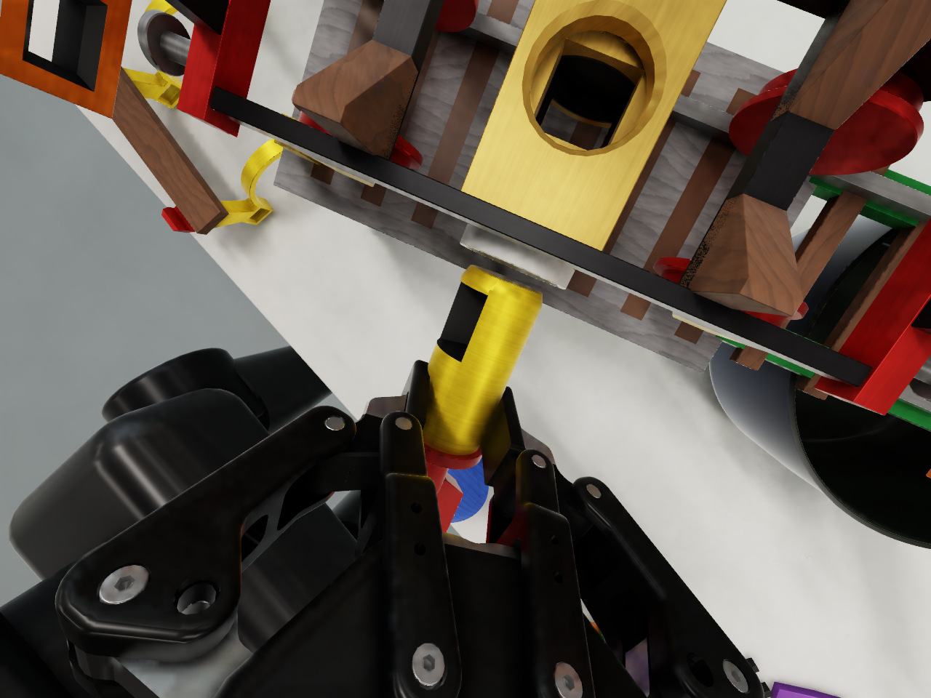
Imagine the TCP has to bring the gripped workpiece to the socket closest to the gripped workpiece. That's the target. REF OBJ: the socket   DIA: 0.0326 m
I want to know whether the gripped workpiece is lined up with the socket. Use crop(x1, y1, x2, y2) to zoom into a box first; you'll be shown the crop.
crop(340, 180, 710, 550)
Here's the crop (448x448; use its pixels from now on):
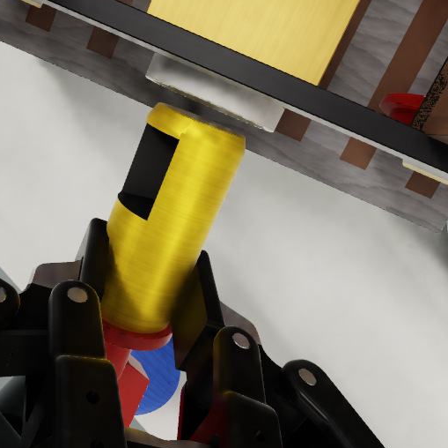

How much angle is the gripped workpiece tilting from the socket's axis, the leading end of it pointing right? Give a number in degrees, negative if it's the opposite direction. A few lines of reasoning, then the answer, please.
Leading end at [202, 119]
50 mm back along its center line: [144, 260]
If it were straight, that would be at [139, 261]
The difference has a component of 4.2 px right
At about 3.0 px/mm, that's 4.2 / 3.0 = 1.4 mm
Its rear end leans asin(1.4 / 50) = 2° that way, so its leading end points left
=> -2

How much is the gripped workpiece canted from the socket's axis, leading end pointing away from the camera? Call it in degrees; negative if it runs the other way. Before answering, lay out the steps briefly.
If it were straight, the gripped workpiece would be seen about 91° from end-on
It's seen about 93° from end-on
Its rear end leans 93 - 91 = 2° farther from the camera, so its leading end points closer to the camera
=> -2

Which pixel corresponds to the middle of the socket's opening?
[209, 103]

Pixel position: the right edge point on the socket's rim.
[263, 127]

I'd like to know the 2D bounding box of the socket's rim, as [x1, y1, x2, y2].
[155, 80, 264, 127]

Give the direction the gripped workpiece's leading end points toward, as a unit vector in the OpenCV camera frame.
[0.36, -0.89, -0.27]

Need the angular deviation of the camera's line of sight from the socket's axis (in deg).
89°

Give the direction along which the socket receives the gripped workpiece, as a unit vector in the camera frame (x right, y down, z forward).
[0.39, -0.89, -0.24]

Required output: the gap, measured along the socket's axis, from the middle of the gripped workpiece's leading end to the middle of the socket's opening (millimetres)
5.0 mm

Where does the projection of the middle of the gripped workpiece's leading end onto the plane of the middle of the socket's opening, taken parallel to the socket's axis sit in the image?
[208, 103]
